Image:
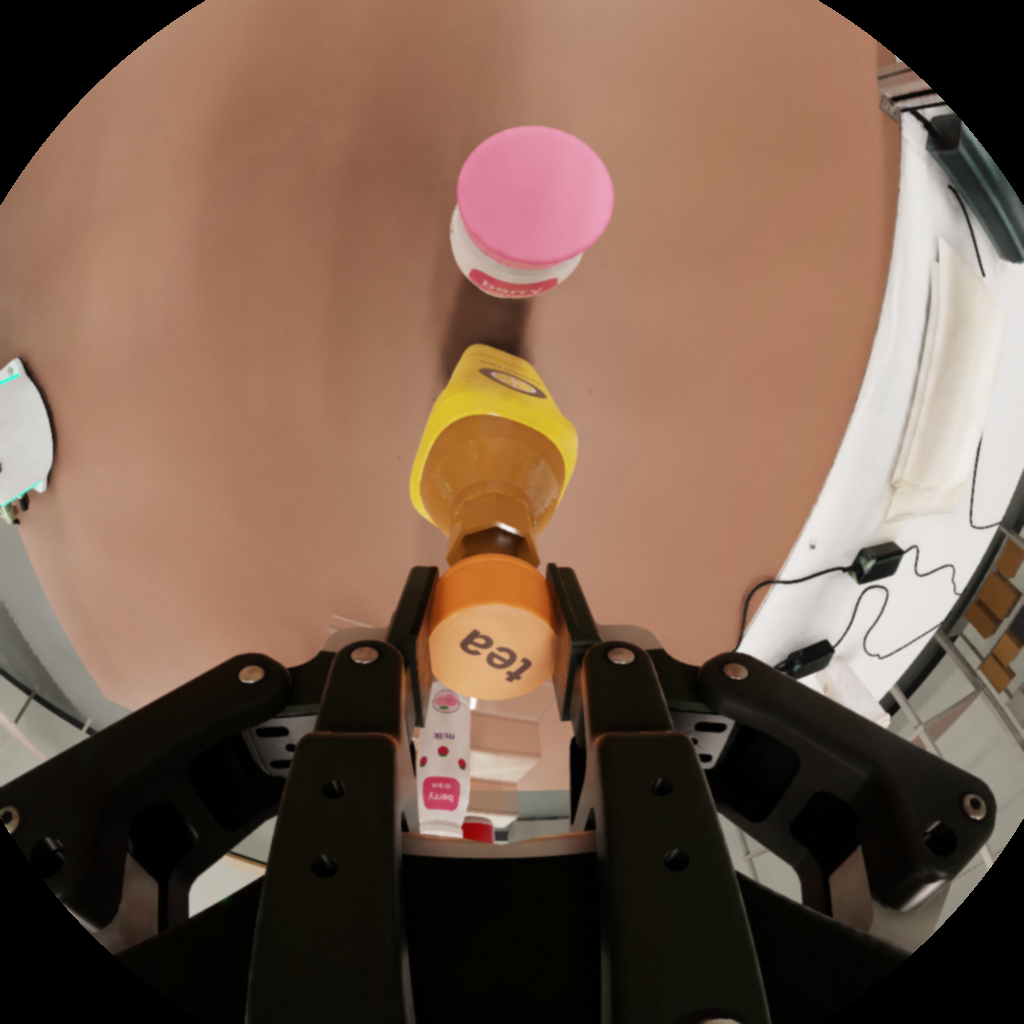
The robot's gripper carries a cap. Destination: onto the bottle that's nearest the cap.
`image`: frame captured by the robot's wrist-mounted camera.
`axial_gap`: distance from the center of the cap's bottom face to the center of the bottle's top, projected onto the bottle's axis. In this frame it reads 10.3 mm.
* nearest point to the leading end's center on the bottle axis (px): (494, 585)
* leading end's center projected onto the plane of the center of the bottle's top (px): (491, 577)
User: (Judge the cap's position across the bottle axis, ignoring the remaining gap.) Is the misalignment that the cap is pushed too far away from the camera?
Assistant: Yes
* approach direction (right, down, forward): [-0.05, -0.50, 0.87]
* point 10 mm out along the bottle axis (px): (494, 584)
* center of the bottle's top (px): (493, 561)
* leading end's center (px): (492, 602)
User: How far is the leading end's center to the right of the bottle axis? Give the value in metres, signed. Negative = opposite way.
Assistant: -0.0006
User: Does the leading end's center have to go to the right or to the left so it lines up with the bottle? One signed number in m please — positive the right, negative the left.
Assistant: +0.0006
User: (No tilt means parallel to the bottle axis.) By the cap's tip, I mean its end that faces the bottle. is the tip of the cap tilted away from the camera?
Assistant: yes
